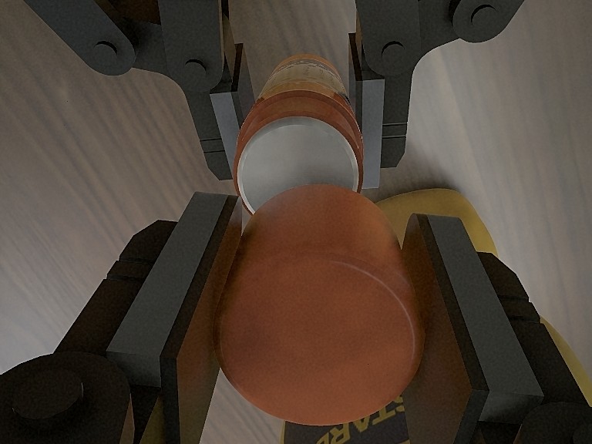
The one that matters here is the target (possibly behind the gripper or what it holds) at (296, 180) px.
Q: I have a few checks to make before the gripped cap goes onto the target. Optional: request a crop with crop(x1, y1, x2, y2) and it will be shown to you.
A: crop(120, 20, 470, 370)
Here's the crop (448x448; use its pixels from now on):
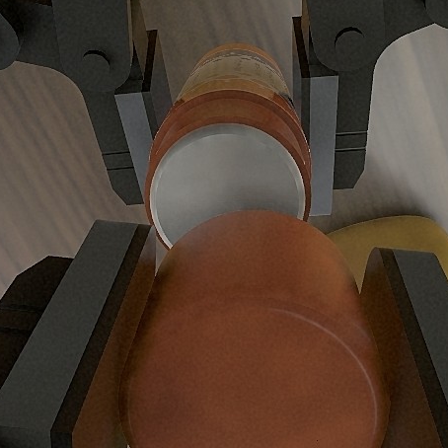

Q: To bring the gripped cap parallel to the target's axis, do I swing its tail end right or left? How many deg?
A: 0°

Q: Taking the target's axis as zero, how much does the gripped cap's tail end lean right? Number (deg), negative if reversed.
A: 0

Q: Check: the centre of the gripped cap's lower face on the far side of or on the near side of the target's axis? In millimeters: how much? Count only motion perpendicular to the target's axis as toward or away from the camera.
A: 9.8 mm to the far side

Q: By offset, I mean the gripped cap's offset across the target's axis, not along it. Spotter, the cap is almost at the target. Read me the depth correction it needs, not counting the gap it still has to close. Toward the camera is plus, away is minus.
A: +9.8 mm

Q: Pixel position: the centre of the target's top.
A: (226, 204)

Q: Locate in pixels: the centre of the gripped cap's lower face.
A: (254, 307)

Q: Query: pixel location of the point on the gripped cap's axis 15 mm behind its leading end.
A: (253, 367)

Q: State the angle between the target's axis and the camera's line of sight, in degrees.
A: 19

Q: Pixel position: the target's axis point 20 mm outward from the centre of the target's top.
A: (219, 259)

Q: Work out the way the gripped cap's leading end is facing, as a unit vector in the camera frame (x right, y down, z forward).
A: [0.05, -0.38, 0.93]

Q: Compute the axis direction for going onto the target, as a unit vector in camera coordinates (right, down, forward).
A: [0.04, -0.39, 0.92]

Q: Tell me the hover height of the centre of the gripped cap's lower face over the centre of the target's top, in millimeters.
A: 12.7

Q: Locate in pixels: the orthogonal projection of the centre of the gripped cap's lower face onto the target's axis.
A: (222, 236)

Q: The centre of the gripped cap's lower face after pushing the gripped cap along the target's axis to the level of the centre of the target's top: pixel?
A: (254, 268)
